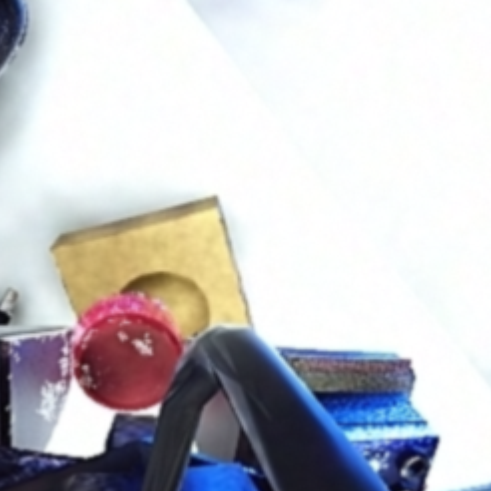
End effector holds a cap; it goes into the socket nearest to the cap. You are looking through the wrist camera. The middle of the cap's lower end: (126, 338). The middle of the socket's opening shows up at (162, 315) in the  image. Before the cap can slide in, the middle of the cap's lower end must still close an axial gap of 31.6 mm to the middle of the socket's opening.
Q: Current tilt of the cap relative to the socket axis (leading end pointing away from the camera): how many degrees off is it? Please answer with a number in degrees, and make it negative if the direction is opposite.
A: 11
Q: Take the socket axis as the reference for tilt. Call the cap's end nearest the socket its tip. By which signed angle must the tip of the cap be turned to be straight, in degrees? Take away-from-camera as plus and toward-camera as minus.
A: -11°
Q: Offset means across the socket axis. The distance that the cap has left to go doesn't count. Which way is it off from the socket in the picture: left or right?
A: Left
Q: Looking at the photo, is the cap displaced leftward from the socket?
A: Yes
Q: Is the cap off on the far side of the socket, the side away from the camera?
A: No
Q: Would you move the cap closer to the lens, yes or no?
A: No
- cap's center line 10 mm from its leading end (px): (126, 351)
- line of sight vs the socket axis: 30 degrees
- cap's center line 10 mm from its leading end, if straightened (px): (121, 356)
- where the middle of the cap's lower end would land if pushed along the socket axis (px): (140, 292)
